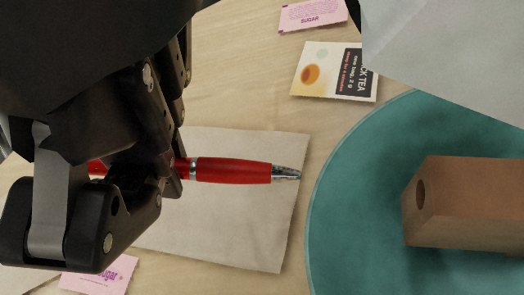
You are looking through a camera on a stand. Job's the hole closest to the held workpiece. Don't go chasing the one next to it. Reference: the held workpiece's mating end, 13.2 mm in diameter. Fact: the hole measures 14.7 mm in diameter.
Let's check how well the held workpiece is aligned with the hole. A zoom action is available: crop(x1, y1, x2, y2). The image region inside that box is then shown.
crop(180, 15, 460, 295)
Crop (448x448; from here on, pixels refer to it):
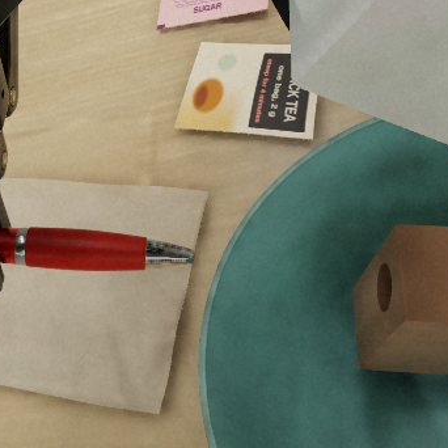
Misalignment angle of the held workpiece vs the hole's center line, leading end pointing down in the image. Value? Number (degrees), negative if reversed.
0
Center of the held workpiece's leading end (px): (194, 256)
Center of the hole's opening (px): (384, 287)
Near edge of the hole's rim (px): (391, 288)
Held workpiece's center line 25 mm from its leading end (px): (114, 251)
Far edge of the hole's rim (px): (377, 286)
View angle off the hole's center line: 74 degrees
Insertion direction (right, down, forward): [0.99, 0.04, -0.10]
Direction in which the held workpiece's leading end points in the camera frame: [1.00, 0.05, -0.07]
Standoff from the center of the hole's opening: 57.0 mm
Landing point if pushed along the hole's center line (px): (384, 266)
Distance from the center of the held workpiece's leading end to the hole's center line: 6.2 mm
